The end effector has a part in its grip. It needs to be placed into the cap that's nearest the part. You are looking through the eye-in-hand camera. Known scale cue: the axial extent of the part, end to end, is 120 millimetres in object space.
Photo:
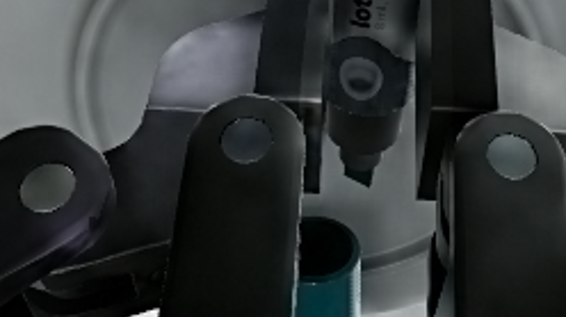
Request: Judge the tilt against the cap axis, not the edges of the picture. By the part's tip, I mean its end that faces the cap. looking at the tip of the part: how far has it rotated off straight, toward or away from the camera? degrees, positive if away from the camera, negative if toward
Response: +12°
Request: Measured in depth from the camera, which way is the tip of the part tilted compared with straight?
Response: Away from the camera
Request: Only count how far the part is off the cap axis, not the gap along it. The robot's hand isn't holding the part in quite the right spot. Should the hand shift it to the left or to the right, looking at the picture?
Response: It should shift it to the left.
